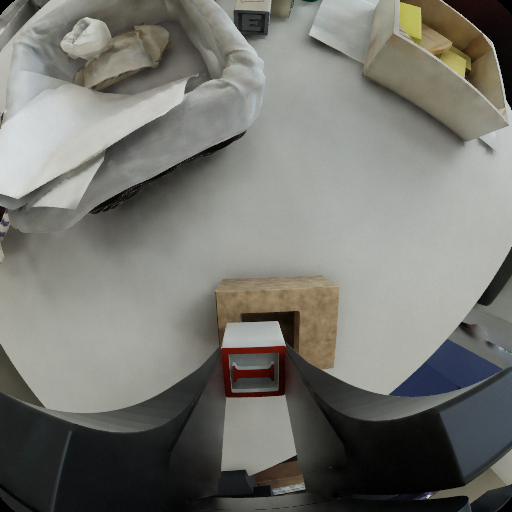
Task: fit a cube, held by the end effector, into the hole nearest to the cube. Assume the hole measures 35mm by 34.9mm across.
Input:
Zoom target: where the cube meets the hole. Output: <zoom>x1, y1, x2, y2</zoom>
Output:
<zoom>160, 250, 340, 430</zoom>
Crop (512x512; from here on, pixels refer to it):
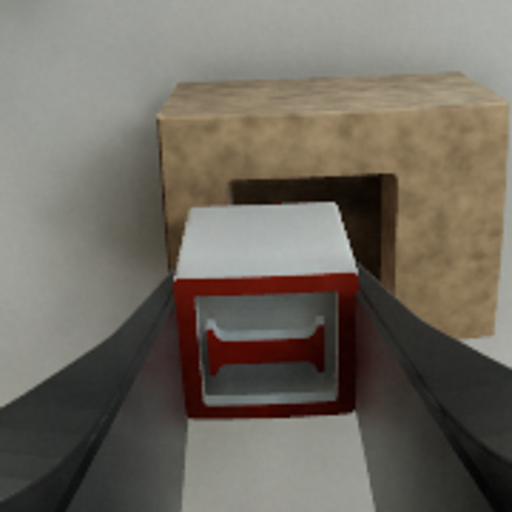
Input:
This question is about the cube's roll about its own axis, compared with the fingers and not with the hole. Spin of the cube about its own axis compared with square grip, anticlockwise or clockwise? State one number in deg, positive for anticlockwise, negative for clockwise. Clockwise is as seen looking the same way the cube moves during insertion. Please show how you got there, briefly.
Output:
Across its leading end, its midline runs from (192, 271) to (337, 266)
Square in the fingers, that would run from (192, 272) to (337, 265)
So it's rolled about 1° clockwise
Answer: -1
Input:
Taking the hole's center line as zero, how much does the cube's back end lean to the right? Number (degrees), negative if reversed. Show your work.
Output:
Leading end at (265, 270)
30 mm back along its center line: (269, 350)
If it were straight, that would be at (266, 346)
The difference has a component of 2.1 px to the right
At about 6.03 px/mm, that's 2.1 / 6.03 = 0.3 mm
Its back end leans asin(0.3 / 30) = 1° that way, so its leading end points to the left
Answer: 1
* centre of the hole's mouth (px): (313, 255)
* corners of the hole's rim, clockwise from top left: (225, 180), (397, 172), (393, 320), (234, 328)
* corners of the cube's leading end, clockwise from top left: (188, 206), (337, 201), (336, 326), (197, 331)
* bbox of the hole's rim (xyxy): [225, 172, 397, 328]
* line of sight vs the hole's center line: 25 deg
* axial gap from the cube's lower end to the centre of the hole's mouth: 3.0 mm
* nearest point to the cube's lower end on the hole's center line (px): (314, 261)
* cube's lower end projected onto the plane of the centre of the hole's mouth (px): (264, 263)
